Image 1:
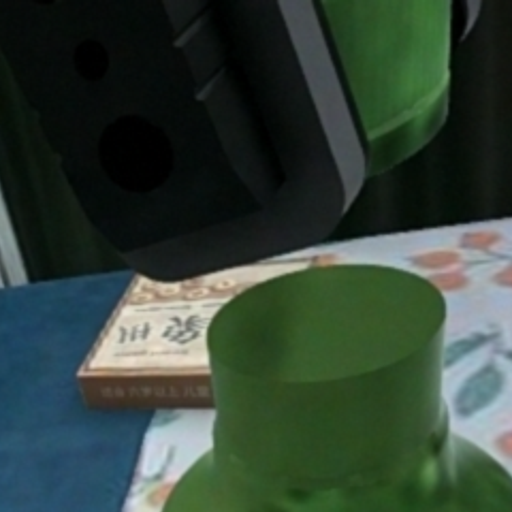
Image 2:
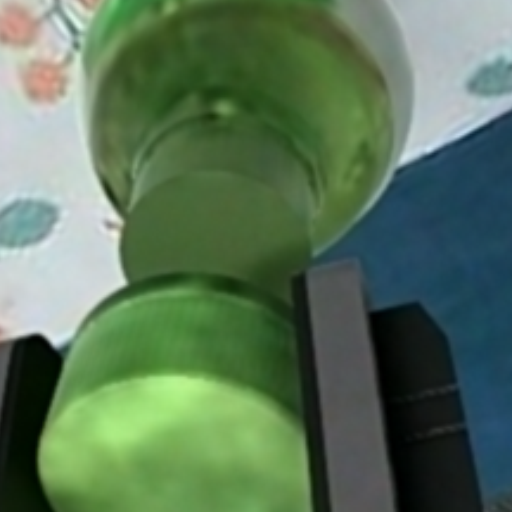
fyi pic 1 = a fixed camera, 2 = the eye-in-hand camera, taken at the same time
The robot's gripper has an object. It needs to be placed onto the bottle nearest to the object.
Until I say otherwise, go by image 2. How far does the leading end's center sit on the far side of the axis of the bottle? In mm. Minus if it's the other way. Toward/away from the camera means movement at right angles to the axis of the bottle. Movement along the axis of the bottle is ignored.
3.5

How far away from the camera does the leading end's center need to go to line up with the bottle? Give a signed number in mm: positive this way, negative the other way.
-3.5

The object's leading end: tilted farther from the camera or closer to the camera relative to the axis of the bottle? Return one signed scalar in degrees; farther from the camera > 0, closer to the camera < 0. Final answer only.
1

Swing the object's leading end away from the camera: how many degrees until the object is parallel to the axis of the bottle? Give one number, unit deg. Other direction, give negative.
-1
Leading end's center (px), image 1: [277, 142]
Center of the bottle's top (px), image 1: [319, 317]
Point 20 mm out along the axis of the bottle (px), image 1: [308, 148]
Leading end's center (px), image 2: [199, 385]
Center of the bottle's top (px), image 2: [214, 259]
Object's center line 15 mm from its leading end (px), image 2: [184, 480]
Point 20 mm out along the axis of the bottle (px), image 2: [197, 356]
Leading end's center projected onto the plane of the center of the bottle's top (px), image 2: [216, 282]
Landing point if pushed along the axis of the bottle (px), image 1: [291, 312]
